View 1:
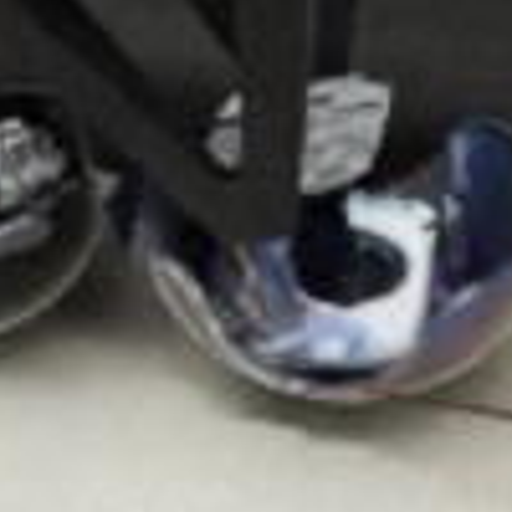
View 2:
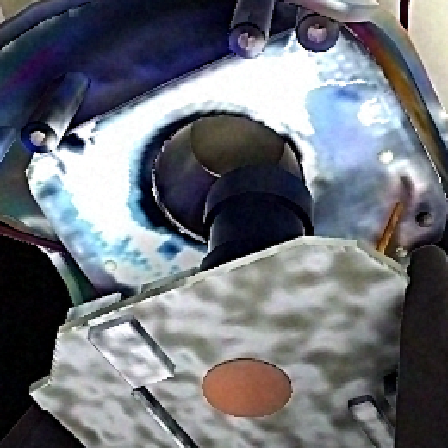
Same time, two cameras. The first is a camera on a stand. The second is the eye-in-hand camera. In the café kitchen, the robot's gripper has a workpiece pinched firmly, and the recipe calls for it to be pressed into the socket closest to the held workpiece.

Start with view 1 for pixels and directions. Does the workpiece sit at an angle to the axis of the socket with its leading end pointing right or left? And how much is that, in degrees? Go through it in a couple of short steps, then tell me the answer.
Leading end at [328, 263]
20 mm back along its center line: [306, 185]
If it were straight, that would be at [320, 187]
The difference has a component of 14.4 px left
At about 4.82 px/mm, that's 14.4 / 4.82 = 3.0 mm
Its tail end leans asin(3.0 / 20) = 9° that way, so its leading end points right
So: right, 9°
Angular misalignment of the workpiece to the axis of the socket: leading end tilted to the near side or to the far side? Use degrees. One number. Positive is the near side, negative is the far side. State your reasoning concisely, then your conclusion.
If it were straight, the workpiece would be seen about 52° from end-on
It's seen about 58° from end-on
Its tail end leans 58 - 52 = 6° to the far side, so its leading end points to the near side
So: 6
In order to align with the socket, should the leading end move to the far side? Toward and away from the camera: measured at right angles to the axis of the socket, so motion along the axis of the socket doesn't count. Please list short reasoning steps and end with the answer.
View 1: leading end at [328, 263], socket at [344, 269]
View 2: leading end at [260, 203], socket at [228, 184]
Let g be the gap along the axis, d the offset away from view 1's camera, and s the offset to the right in view 1
s ≈ -3.5 mm
In view 1 it looks 1.5 mm out along the axis: 0.78 g + 0.62 d + 0.01 s = 1.5
In view 2 it looks 5.3 mm across the axis (right is positive): -0.62 d - 0.79 s = 5.3
Solving: g = 5.2 mm, d = -4.1 mm
So: yes
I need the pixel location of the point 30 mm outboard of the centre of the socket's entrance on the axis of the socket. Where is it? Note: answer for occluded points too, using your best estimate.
[335, 156]
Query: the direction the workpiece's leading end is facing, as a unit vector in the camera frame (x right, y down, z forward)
[0.29, 0.87, 0.39]
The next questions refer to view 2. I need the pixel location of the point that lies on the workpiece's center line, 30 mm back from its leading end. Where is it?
[248, 366]
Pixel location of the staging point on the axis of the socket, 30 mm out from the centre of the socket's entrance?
[202, 307]
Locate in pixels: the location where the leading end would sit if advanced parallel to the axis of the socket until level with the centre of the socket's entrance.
[262, 185]
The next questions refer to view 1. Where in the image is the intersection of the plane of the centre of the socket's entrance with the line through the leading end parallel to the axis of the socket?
[329, 282]
